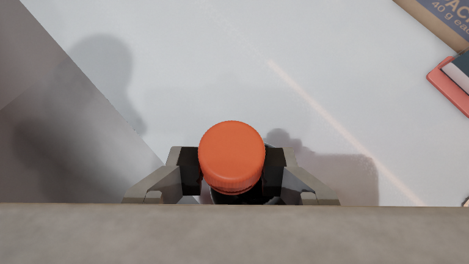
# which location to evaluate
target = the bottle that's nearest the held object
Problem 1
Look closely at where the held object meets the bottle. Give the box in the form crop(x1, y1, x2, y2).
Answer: crop(140, 50, 320, 230)
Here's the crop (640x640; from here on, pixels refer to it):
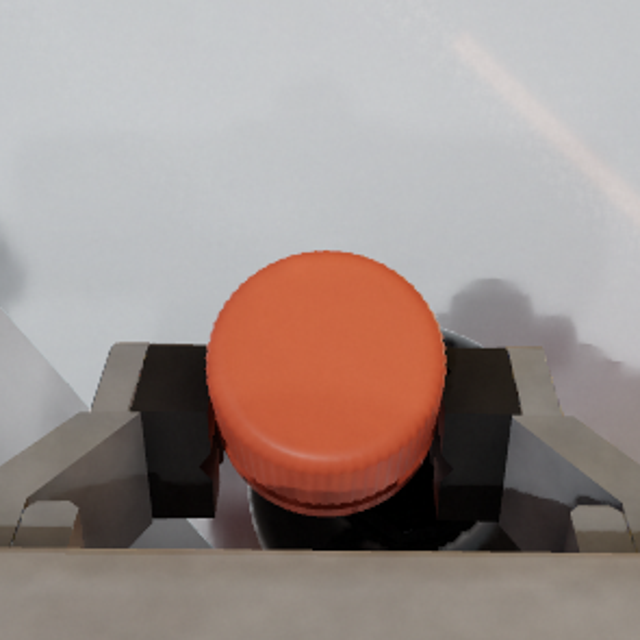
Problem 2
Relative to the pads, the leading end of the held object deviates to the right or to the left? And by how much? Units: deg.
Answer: 0 degrees
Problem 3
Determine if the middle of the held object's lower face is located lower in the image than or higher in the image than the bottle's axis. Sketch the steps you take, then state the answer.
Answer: Leading end at (327, 407), bottle at (418, 455)
Gap along the axis ≈ 7.8 mm
Pushed straight on, it lands at (328, 413)
Its miss has a component of 41.9 px toward the top of the picture
Scale that way ≈ 6.93 px/mm
Offset = 41.9 / 6.93 = 6.0 mm
Answer: higher
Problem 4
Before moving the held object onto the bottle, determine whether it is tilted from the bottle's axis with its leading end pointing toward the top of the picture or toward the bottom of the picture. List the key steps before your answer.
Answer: Leading end at (327, 407)
20 mm back along its center line: (326, 356)
If it were straight, that would be at (322, 388)
The difference has a component of 32.2 px toward the top of the picture
At about 8.23 px/mm, that's 32.2 / 8.23 = 3.9 mm
Its back end leans asin(3.9 / 20) = 11° that way, so its leading end points toward the bottom of the picture
Answer: down
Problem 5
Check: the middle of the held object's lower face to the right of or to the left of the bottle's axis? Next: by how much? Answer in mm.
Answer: 13.1 mm left
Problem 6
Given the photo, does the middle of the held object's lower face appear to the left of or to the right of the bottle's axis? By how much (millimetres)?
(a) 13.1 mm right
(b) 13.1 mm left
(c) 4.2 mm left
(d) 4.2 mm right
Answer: b
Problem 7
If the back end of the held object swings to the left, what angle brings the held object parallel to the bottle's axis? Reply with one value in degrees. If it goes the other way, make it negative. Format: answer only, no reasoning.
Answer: 1
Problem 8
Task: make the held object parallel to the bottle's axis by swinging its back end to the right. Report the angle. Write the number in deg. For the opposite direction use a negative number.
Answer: -1
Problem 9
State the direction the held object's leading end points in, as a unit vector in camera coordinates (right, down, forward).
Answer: [0.00, 0.41, 0.91]
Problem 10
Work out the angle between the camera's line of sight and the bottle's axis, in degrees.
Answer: 5
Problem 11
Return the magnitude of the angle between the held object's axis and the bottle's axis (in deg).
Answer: 11
